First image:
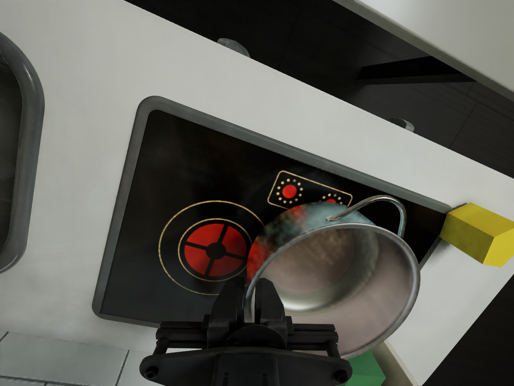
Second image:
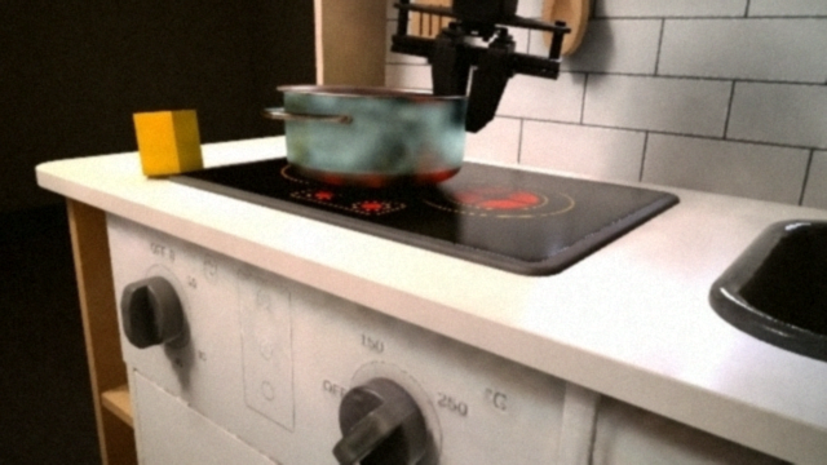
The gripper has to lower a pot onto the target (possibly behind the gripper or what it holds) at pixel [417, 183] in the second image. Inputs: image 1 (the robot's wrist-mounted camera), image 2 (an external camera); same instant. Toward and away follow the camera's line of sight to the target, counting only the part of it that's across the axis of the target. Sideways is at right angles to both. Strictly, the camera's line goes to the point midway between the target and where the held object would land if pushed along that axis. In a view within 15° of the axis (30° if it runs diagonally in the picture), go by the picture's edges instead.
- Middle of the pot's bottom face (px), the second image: (375, 174)
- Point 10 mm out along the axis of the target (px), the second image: (417, 168)
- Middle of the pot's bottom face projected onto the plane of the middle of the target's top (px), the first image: (308, 252)
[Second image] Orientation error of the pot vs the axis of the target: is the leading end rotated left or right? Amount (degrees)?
Left, 1 degree
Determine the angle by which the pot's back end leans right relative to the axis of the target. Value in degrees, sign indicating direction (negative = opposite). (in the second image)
1
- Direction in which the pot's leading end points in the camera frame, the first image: [-0.12, -0.38, 0.92]
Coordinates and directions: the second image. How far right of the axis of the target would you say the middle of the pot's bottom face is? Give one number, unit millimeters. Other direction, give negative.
-27.2
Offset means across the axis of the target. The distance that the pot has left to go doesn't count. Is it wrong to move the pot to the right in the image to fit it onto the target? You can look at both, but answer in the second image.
No
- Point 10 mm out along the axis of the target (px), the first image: (281, 271)
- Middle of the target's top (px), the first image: (279, 263)
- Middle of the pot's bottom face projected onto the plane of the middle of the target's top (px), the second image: (375, 182)
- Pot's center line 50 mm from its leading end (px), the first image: (332, 300)
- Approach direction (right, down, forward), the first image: [-0.13, -0.36, 0.92]
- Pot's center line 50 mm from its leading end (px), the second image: (377, 94)
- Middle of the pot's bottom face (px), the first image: (310, 256)
